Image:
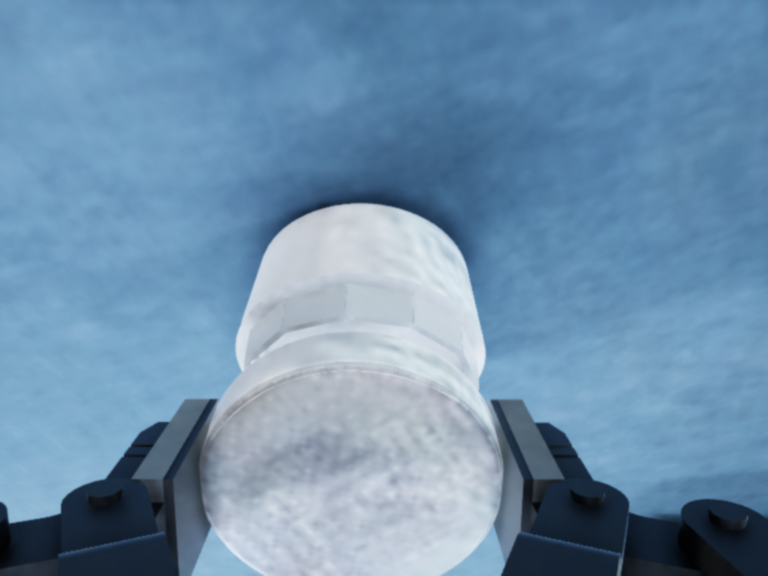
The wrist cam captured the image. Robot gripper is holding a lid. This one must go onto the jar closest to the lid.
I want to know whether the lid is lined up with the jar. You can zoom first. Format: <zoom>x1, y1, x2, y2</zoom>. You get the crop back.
<zoom>110, 116, 570, 576</zoom>
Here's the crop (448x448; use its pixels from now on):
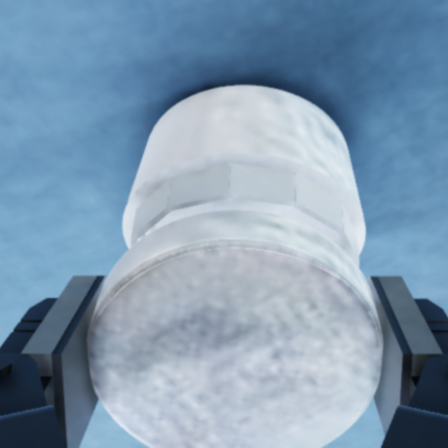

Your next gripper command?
Swing the lid's tail end 20.2 degrees away from the camera, pivoting on its leading end. Then slide it straight on.
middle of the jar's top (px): (243, 269)
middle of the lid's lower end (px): (237, 327)
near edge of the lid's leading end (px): (242, 206)
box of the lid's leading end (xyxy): [96, 207, 375, 427]
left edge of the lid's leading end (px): (97, 322)
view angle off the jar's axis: 55.2 degrees
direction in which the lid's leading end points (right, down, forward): [-0.01, -0.45, 0.89]
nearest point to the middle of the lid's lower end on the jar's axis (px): (240, 327)
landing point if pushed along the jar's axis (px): (239, 268)
